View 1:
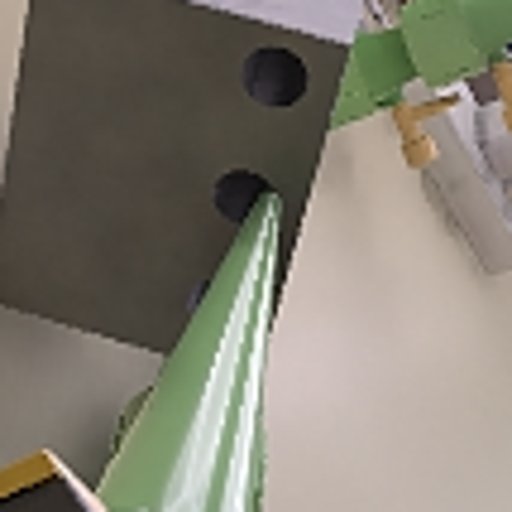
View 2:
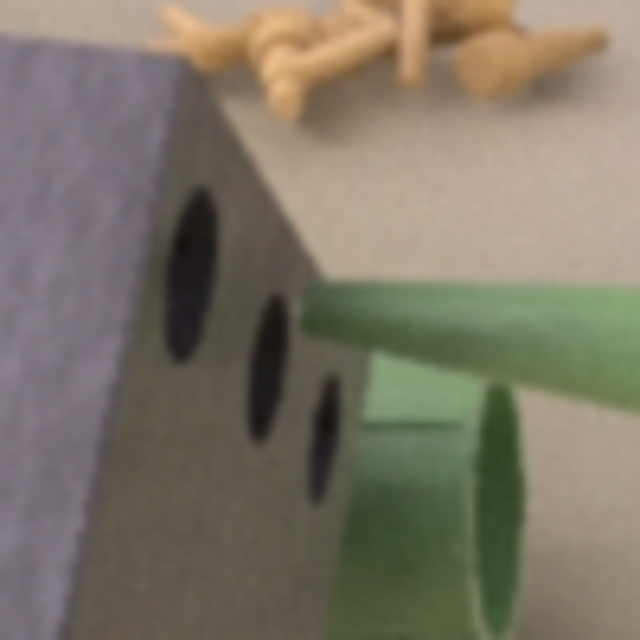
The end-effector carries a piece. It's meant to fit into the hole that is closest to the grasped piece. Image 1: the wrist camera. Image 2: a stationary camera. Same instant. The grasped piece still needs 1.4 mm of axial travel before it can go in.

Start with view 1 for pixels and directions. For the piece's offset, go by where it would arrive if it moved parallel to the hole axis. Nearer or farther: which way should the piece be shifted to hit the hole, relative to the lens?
Farther

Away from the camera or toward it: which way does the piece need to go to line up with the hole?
away

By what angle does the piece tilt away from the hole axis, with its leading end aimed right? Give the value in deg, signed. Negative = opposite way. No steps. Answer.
+0.1

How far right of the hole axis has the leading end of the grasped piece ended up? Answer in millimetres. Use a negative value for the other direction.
+4.0

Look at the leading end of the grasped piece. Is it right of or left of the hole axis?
right
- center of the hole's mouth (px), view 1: x=244, y=198
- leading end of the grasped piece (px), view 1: x=270, y=198
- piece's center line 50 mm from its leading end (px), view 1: x=206, y=402
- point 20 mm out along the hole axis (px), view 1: x=220, y=268
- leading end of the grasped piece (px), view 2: x=294, y=305
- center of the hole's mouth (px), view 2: x=268, y=368
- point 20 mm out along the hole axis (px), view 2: x=562, y=409
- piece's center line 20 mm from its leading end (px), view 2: x=591, y=345
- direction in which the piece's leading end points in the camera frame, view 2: [-0.97, -0.12, 0.22]
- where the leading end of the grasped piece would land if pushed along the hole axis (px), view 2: x=273, y=302
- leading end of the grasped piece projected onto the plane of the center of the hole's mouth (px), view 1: x=271, y=194
